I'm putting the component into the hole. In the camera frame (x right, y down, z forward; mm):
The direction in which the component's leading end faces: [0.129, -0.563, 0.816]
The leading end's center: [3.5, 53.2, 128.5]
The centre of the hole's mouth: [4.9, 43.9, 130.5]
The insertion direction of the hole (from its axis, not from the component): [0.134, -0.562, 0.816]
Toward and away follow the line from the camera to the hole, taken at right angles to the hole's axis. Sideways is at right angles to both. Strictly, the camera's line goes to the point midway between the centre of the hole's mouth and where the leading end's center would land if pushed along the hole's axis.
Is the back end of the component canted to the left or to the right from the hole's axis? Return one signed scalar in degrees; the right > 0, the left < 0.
0

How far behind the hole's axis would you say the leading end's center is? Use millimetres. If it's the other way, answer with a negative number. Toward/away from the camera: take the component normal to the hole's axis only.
7

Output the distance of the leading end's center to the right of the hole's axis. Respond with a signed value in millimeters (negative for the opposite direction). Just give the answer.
0
